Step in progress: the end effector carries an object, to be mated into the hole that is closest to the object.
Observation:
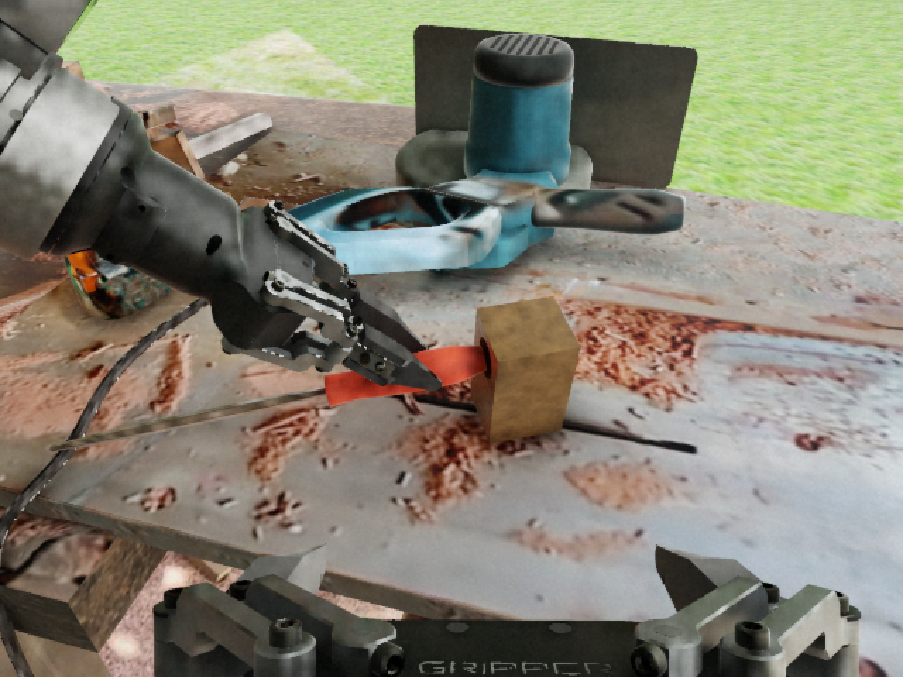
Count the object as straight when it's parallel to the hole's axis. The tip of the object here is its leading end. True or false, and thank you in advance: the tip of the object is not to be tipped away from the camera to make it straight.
False

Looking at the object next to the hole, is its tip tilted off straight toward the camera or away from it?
Its tip is tilted off toward the camera.

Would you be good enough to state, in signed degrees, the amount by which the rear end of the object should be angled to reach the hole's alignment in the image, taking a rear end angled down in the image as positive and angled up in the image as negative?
-2°
